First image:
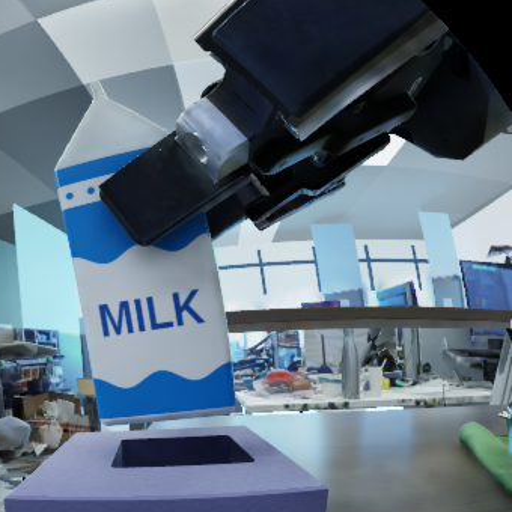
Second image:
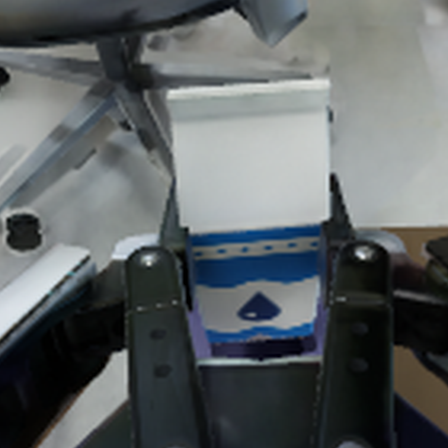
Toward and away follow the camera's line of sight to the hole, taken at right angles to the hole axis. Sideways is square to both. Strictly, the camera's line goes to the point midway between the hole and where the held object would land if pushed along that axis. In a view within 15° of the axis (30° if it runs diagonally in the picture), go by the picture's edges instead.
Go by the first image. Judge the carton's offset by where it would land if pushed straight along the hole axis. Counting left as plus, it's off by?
2.0 mm
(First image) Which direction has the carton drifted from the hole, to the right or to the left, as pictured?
It has drifted to the left.
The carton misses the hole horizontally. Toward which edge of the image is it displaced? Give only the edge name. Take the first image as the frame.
left
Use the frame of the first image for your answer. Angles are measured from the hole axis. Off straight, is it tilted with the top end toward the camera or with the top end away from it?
Top toward
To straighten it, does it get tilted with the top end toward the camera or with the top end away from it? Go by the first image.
Top away
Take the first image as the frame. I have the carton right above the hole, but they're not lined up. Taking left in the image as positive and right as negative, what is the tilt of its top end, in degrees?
4°
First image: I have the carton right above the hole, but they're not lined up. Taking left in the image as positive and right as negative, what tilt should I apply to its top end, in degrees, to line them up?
-4°
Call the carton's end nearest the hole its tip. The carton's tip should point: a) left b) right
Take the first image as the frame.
a
